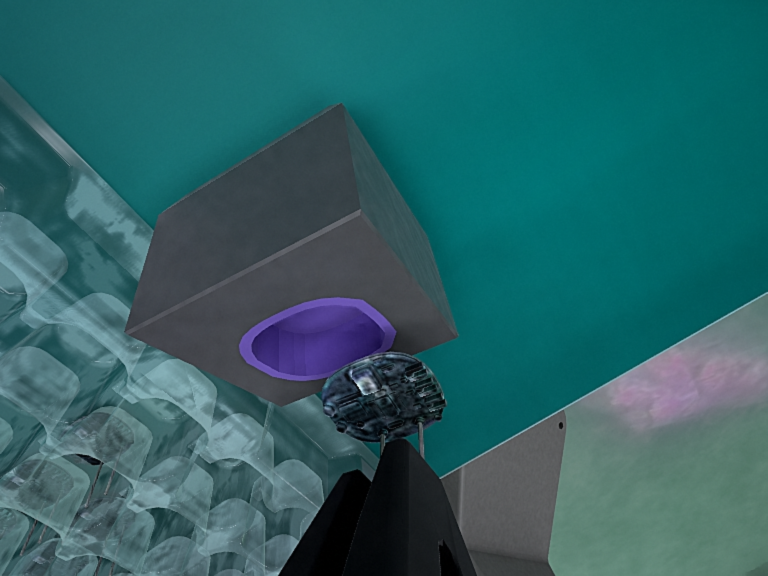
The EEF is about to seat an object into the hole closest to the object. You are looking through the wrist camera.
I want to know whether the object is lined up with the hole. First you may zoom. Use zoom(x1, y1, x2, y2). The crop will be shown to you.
zoom(210, 206, 580, 576)
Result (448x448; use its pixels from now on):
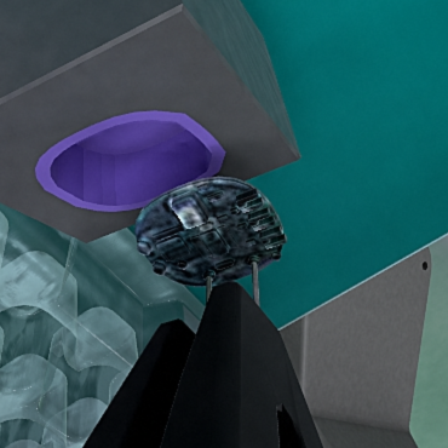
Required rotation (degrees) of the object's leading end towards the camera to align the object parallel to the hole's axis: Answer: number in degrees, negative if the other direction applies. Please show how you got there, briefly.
If it were straight, the object would be seen about 66° from end-on
It's seen about 42° from end-on
Its back end leans 66 - 42 = 24° closer to the camera, so its leading end points farther from the camera
Answer: +24
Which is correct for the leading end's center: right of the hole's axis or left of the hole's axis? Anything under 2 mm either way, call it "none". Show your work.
Leading end at (209, 232), hole at (132, 167)
Gap along the axis ≈ 15.3 mm
Pushed straight in, it lands at (197, 155)
Its miss has a component of 65.5 px right
Scale that way ≈ 5.44 px/mm
Offset = 65.5 / 5.44 = 12.0 mm
Answer: Right
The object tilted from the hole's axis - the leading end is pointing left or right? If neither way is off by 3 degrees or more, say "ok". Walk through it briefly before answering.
Leading end at (209, 232)
10 mm back along its center line: (202, 278)
If it were straight, that would be at (219, 293)
The difference has a component of 15.4 px left
At about 6.64 px/mm, that's 15.4 / 6.64 = 2.3 mm
Its back end leans asin(2.3 / 10) = 13° that way, so its leading end points right
Answer: Right
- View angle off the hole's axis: 58 degrees
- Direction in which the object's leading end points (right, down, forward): [0.09, -0.45, 0.89]
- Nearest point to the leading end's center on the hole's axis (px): (137, 245)
